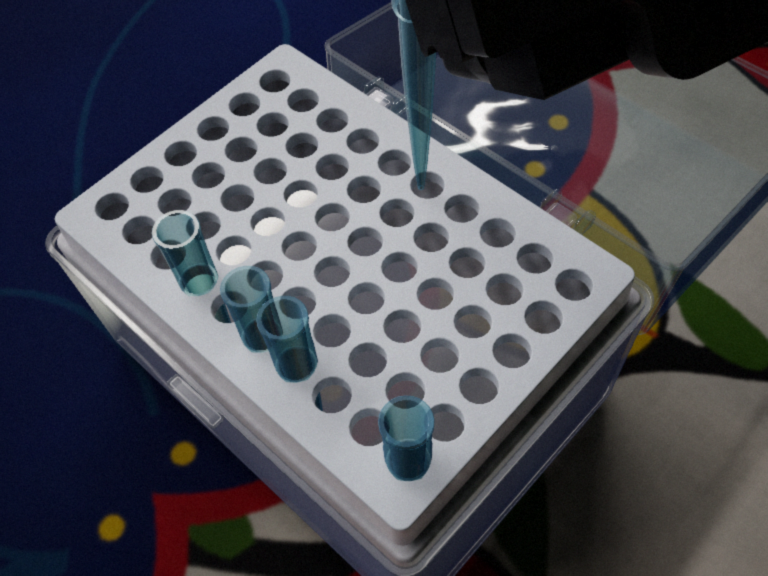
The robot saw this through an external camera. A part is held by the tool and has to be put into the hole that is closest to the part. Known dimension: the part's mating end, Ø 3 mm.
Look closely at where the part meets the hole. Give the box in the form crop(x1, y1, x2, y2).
crop(330, 80, 500, 250)
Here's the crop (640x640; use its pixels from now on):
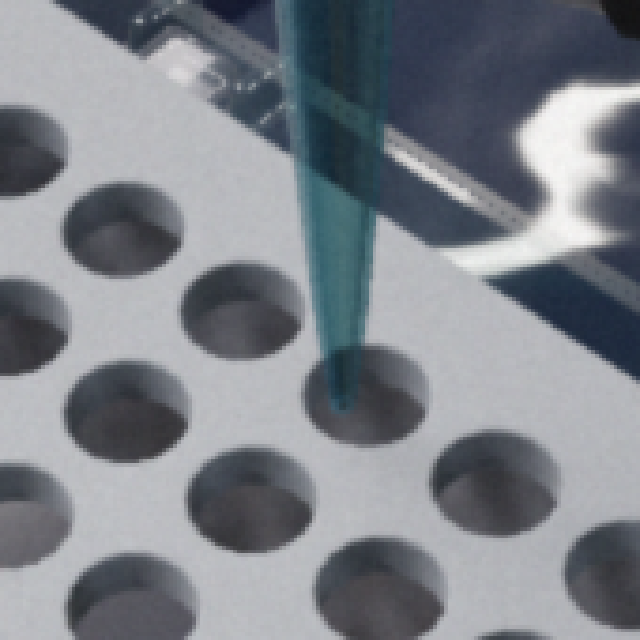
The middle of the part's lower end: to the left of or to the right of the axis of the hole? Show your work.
Bottom at (342, 405), hole at (368, 394)
Gap along the axis ≈ 2.3 mm
Pushed straight in, it lands at (343, 429)
Its miss has a component of 25.8 px left
Scale that way ≈ 16.2 px/mm
Offset = 25.8 / 16.2 = 1.6 mm
Answer: left
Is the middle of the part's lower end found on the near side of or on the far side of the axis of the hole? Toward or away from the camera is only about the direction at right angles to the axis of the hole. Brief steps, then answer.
Bottom at (342, 405), hole at (368, 394)
Gap along the axis ≈ 2.3 mm
Pushed straight in, it lands at (343, 429)
Its miss has a component of 33.9 px to the near side
Scale that way ≈ 12.8 px/mm
Offset = 33.9 / 12.8 = 2.6 mm
Answer: near side
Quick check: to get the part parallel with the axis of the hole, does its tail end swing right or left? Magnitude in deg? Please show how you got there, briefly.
Bottom at (342, 405)
30 mm back along its center line: (335, 55)
If it were straight, that would be at (332, 53)
The difference has a component of 2.7 px right
At about 18.84 px/mm, that's 2.7 / 18.84 = 0.1 mm
Its tail end leans asin(0.1 / 30) = 0° that way
Answer: 0°
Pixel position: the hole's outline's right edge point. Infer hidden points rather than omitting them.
(432, 392)
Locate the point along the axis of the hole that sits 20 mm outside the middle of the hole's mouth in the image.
(364, 174)
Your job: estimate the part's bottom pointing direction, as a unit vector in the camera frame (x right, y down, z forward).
[0.05, 0.52, 0.85]
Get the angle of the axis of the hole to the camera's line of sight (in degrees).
38
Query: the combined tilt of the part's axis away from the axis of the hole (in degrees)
0
